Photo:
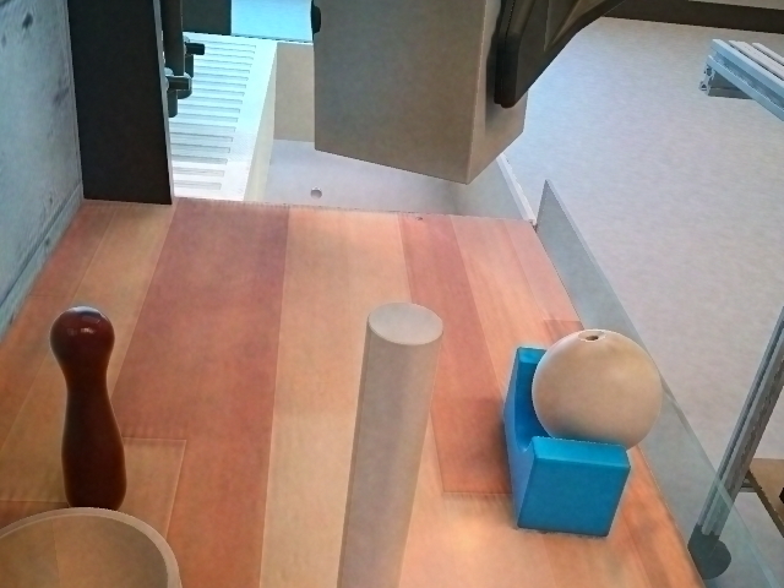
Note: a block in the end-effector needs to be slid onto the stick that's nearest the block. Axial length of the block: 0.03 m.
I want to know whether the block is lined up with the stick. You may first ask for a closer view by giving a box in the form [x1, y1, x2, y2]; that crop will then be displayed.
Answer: [130, 0, 600, 470]
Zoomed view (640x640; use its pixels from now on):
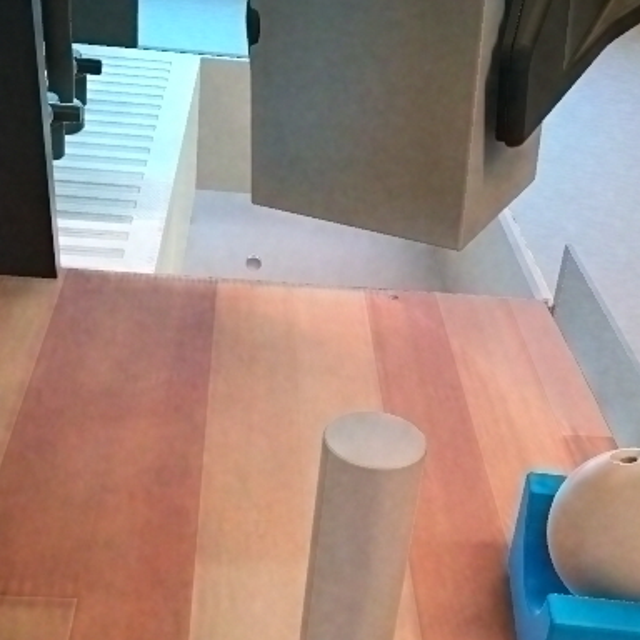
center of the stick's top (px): (375, 437)
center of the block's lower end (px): (397, 192)
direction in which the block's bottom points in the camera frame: [-0.04, 0.85, 0.52]
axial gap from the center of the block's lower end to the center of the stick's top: 35.8 mm
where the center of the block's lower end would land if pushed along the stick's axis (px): (367, 426)
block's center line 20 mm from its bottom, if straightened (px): (418, 35)
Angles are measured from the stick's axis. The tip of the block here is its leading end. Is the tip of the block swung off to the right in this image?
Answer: Yes.
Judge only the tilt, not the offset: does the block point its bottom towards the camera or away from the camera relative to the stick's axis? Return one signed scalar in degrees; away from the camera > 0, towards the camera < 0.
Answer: +1
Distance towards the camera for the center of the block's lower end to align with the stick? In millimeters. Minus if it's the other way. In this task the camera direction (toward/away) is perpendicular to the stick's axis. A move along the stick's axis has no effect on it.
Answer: +2.6
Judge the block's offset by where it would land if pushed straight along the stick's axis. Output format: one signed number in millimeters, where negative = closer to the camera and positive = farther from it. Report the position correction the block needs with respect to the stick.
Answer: -2.6
